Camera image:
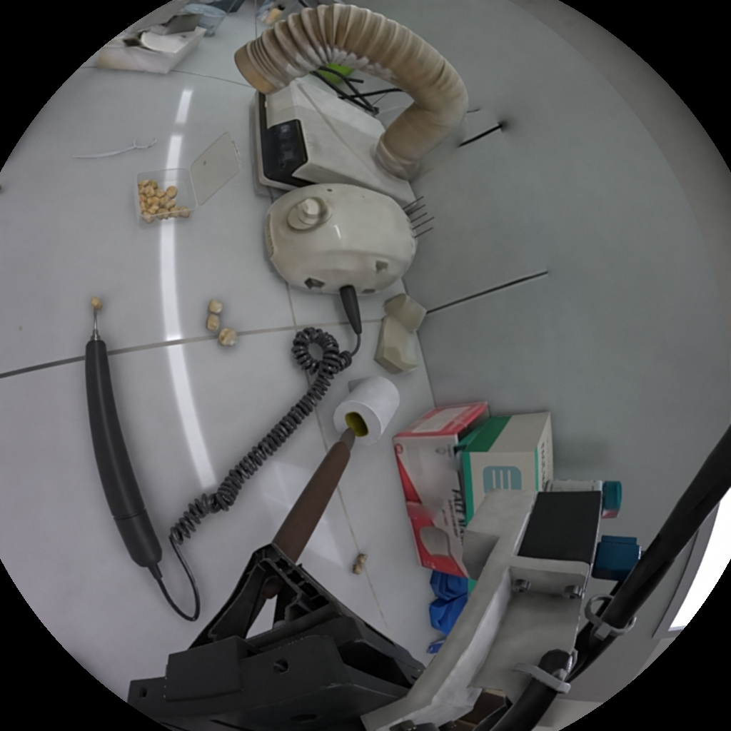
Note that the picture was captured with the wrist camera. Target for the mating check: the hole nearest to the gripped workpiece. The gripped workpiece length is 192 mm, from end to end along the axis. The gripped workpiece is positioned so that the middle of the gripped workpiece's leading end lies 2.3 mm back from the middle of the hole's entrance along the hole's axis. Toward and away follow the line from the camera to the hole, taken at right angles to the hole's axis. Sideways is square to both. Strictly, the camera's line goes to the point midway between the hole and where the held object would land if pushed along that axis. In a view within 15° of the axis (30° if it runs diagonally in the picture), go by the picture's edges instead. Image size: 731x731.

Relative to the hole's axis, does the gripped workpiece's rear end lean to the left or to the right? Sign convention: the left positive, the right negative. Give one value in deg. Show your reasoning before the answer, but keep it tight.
Leading end at (352, 431)
50 mm back along its center line: (330, 470)
If it were straight, that would be at (324, 467)
The difference has a component of 6.8 px to the right
At about 1.43 px/mm, that's 6.8 / 1.43 = 4.8 mm
Its rear end leans asin(4.8 / 50) = 6° that way, so its leading end points to the left
Final answer: -6
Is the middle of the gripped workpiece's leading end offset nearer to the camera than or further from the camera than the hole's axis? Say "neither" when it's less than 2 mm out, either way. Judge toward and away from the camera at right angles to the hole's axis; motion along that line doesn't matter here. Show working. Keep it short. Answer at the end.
Leading end at (352, 431), hole at (356, 424)
Gap along the axis ≈ 2.3 mm
Pushed straight in, it lands at (354, 429)
Its miss has a component of 5.7 px further from the camera
Scale that way ≈ 0.91 px/mm
Offset = 5.7 / 0.91 = 6.3 mm
Final answer: Further
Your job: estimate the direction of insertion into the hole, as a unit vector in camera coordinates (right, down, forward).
[0.37, -0.34, 0.86]
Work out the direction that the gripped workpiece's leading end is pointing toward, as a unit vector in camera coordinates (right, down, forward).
[0.27, -0.37, 0.89]
